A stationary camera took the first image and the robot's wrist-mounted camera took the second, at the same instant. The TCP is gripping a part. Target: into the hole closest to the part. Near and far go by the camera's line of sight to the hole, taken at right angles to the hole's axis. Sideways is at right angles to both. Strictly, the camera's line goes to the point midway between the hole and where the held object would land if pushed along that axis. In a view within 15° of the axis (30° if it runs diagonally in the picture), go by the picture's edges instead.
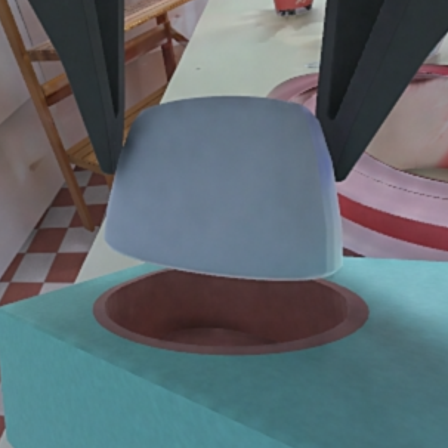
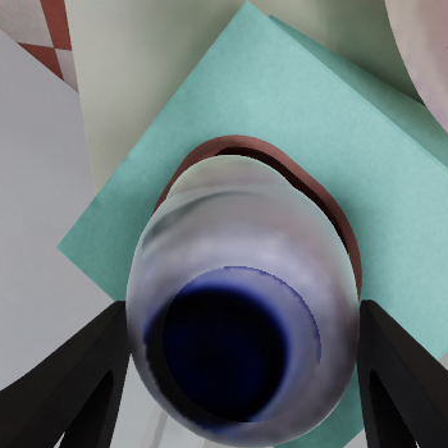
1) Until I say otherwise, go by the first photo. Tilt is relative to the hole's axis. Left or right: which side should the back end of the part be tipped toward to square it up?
Left

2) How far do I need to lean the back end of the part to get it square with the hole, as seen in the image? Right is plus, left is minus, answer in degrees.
-9.8°
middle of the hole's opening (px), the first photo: x=213, y=293
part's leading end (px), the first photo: x=210, y=249
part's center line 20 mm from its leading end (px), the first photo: x=213, y=181
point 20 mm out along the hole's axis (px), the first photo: x=205, y=224
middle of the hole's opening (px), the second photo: x=251, y=256
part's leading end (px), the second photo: x=245, y=270
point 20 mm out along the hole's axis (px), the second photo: x=238, y=278
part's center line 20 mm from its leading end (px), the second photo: x=244, y=298
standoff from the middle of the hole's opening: 12.7 mm
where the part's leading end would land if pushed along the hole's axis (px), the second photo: x=253, y=256
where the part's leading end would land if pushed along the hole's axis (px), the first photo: x=215, y=293

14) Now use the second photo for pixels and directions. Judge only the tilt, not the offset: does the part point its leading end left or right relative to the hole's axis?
left

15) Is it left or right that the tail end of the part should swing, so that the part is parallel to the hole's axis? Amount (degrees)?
8.6 deg left
